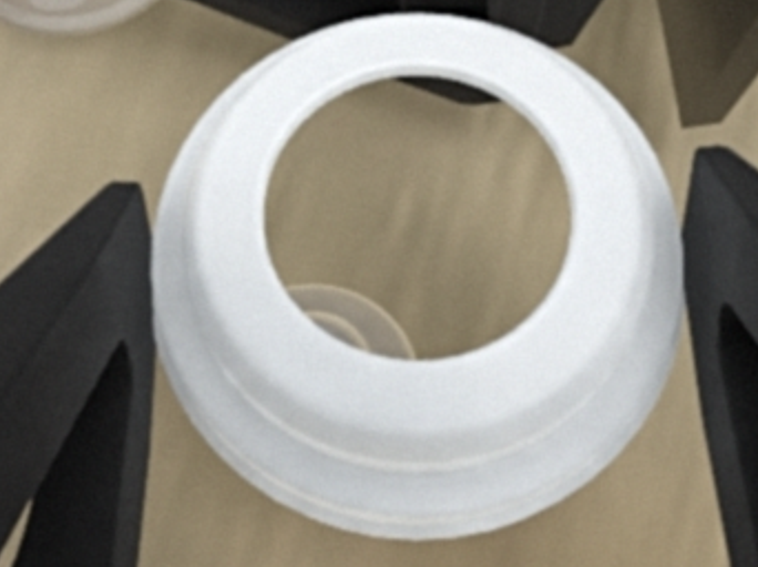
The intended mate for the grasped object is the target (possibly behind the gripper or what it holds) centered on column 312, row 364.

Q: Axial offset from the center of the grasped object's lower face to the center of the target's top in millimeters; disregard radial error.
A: Can't tell exactly from nearly end-on: roughly 3 to 17 mm. A look from the side would settle it.
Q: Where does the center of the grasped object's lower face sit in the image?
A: (417, 278)
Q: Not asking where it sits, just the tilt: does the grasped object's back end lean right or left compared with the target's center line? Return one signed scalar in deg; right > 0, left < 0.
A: -4
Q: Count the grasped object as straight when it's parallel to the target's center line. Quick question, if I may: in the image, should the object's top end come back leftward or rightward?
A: It should come back 4° rightward.
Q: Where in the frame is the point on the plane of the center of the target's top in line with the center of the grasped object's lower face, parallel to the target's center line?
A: (411, 290)
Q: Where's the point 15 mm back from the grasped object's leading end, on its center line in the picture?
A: (417, 237)
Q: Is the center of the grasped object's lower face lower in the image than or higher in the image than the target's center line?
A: higher
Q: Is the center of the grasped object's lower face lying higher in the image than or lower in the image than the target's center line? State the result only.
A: higher
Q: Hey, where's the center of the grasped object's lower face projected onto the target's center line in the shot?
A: (312, 356)
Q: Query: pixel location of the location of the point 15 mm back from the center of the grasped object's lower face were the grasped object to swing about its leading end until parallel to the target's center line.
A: (429, 248)
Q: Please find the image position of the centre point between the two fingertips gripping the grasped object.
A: (417, 218)
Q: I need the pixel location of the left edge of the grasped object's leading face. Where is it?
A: (154, 267)
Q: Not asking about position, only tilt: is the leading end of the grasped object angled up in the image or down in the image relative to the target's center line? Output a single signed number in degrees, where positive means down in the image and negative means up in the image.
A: +4
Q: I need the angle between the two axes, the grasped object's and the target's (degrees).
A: 5
